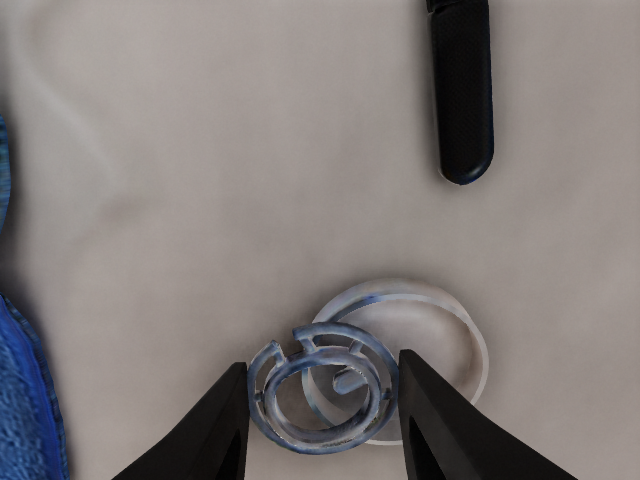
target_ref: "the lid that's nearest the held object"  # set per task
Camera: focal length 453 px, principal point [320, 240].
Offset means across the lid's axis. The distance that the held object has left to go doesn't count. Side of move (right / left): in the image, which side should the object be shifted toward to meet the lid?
Right

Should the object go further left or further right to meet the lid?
right
